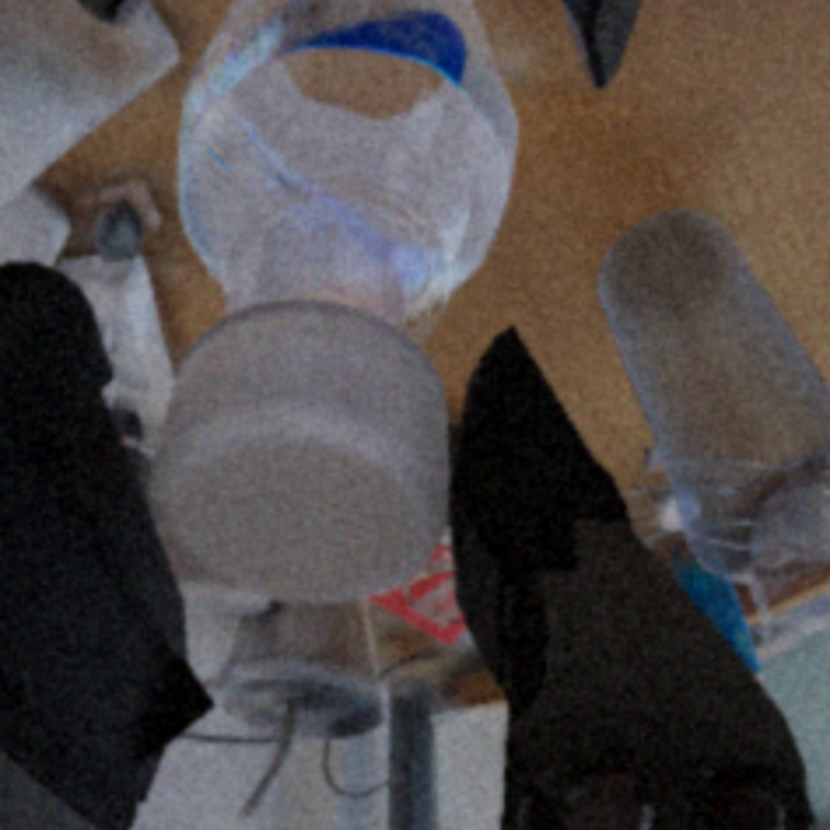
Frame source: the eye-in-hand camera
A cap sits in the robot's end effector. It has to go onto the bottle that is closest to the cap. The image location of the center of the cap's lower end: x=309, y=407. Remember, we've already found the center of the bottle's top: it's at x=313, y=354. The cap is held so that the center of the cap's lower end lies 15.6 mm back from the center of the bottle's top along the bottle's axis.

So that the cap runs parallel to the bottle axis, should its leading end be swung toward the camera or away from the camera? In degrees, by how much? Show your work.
If it were straight, the cap would be seen about 46° from end-on
It's seen about 42° from end-on
Its tail end leans 46 - 42 = 4° toward the camera, so its leading end points away from the camera
Final answer: Toward, 4°

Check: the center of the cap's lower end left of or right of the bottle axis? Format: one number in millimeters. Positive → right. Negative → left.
0.1

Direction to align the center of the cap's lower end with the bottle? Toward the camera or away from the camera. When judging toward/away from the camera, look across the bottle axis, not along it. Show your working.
Leading end at x=309, y=407, bottle at x=313, y=354
Gap along the axis ≈ 15.6 mm
Pushed straight on, it lands at x=318, y=318
Its miss has a component of 35.9 px toward the camera
Scale that way ≈ 5.89 px/mm
Offset = 35.9 / 5.89 = 6.1 mm
Final answer: Away

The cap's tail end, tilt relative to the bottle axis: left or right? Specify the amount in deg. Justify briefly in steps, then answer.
Leading end at x=309, y=407
10 mm back along its center line: x=302, y=472
If it were straight, that would be at x=303, y=476
The difference has a component of 1.3 px left
At about 9.96 px/mm, that's 1.3 / 9.96 = 0.1 mm
Its tail end leans asin(0.1 / 10) = 1° that way, so its leading end points right
Final answer: Left, 1°
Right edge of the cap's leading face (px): x=444, y=420
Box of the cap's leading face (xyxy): [176, 296, 445, 497]
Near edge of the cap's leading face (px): x=320, y=297
